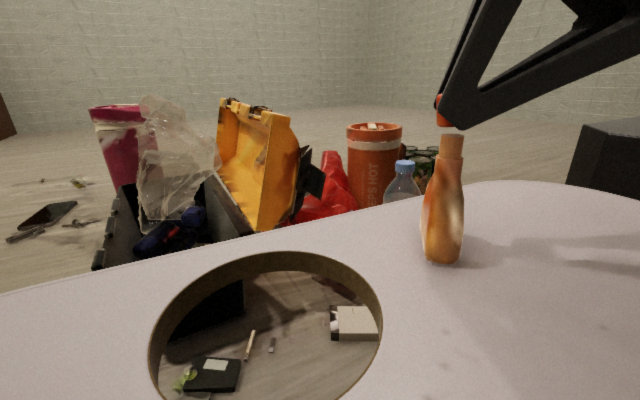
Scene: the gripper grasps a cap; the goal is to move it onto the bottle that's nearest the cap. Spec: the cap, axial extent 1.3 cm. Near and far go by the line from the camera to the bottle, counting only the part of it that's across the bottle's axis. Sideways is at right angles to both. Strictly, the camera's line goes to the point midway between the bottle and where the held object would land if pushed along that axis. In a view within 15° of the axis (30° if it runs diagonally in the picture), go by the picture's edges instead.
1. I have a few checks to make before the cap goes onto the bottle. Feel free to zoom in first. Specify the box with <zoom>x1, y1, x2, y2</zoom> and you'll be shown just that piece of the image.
<zoom>400, 90, 500, 190</zoom>
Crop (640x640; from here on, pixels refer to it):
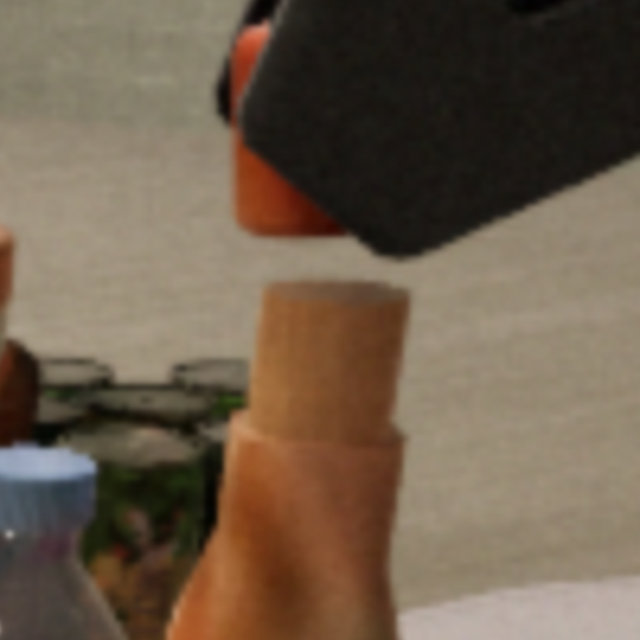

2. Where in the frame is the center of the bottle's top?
(336, 291)

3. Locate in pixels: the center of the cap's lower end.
(332, 222)

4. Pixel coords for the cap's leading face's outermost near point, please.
(330, 241)

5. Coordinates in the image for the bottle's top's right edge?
(413, 294)

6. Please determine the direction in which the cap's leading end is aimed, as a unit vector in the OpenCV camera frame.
[0.17, 0.91, 0.36]

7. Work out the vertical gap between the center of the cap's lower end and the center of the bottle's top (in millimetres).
4

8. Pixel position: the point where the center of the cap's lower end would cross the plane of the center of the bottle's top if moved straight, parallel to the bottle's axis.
(325, 279)

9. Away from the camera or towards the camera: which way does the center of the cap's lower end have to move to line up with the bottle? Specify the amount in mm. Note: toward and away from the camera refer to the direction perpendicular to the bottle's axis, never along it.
Can't tell exactly from this view: somewhere between 13 mm towards and 3 mm towards. A closer look or another angle would help.

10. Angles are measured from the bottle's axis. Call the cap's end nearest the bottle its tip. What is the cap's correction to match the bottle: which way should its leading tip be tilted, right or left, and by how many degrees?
Left, 8 degrees

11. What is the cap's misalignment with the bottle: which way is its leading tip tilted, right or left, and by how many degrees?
Right, 8 degrees
